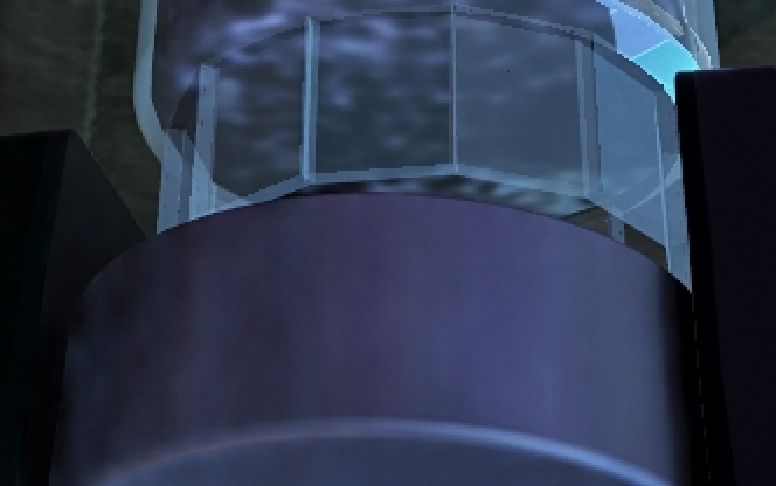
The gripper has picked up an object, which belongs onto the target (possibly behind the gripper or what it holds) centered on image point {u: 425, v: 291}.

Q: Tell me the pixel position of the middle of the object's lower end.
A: [390, 355]
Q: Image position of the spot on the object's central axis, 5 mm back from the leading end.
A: [389, 425]
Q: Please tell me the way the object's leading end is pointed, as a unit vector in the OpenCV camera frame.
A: [0.04, -0.78, 0.62]
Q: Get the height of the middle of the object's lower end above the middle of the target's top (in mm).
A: 4.8 mm
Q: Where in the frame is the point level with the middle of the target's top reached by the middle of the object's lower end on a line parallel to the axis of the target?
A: [391, 288]
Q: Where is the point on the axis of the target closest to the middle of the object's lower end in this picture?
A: [425, 358]
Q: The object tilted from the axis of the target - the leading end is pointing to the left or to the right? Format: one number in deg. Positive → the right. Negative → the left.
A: 1
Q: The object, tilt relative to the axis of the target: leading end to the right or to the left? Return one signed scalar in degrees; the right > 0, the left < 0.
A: 1
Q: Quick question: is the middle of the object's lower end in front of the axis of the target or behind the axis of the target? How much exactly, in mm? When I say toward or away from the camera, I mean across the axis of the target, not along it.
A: in front, 0.4 mm
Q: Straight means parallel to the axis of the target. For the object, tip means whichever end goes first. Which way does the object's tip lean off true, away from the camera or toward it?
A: Away
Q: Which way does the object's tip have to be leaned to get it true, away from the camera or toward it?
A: Toward
